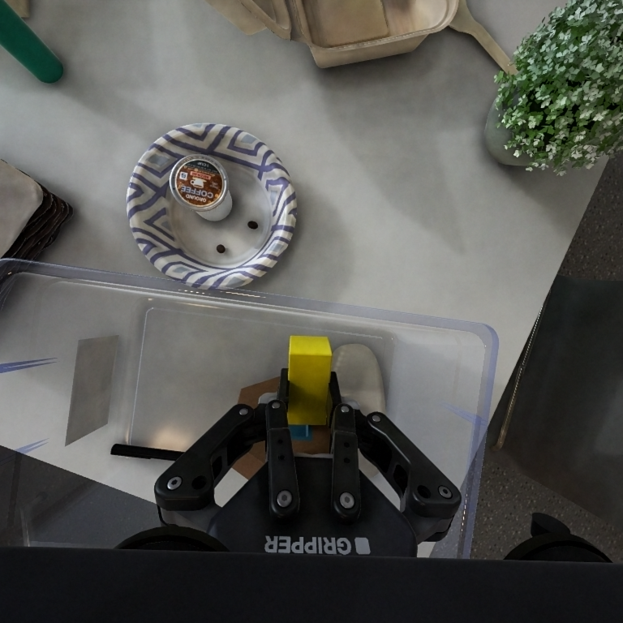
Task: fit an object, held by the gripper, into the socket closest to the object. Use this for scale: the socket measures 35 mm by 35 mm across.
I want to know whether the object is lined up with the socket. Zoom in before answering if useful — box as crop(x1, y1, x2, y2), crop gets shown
crop(220, 320, 400, 500)
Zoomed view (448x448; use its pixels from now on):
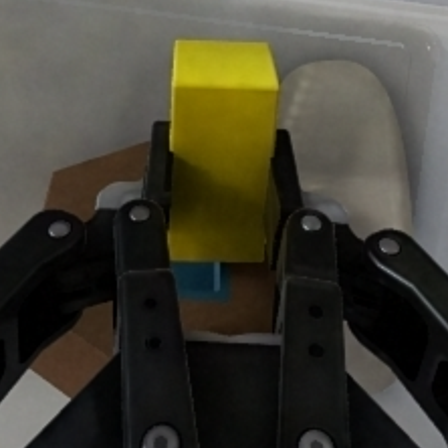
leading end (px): (213, 230)
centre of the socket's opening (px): (166, 238)
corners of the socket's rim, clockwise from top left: (119, 190), (219, 199), (220, 291), (105, 283)
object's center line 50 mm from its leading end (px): (222, 92)
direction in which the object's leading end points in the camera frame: [-0.06, 0.94, 0.33]
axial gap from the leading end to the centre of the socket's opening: 7.7 mm
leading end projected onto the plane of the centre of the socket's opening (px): (210, 245)
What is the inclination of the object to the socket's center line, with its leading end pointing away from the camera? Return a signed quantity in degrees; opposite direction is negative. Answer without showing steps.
-12.5
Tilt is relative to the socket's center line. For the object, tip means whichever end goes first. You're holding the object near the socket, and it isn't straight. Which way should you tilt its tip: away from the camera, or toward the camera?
away
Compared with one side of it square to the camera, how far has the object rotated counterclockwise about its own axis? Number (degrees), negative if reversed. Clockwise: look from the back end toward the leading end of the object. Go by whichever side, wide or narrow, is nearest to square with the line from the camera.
4.1
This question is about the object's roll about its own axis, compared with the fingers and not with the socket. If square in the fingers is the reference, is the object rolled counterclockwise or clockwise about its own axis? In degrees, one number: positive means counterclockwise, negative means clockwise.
0.5
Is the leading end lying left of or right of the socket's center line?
right
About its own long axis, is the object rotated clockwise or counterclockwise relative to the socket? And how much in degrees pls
counterclockwise, 0.3°
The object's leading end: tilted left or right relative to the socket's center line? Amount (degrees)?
right, 5.9°
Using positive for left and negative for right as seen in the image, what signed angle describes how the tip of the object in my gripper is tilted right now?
-5.9°
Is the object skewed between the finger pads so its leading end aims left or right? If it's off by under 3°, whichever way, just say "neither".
neither
